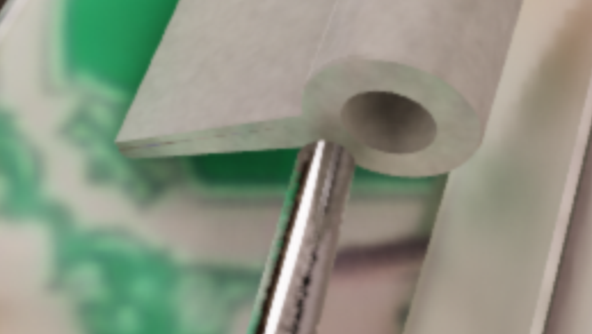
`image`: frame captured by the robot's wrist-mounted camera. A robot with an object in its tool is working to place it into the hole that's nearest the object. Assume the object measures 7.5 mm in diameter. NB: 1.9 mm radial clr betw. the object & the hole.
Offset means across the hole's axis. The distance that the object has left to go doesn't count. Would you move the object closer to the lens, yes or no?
Yes
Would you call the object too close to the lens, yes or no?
No
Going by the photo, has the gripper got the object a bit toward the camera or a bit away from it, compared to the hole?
A bit away from the camera, 8.3 mm.
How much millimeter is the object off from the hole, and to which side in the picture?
5.5 mm to the left
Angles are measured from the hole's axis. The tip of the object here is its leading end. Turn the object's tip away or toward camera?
toward
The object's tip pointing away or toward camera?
away
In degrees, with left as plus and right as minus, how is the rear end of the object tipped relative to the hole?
-4°
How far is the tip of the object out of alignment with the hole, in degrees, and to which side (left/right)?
4 degrees, left
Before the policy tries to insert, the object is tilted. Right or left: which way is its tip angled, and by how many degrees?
Left, 4 degrees
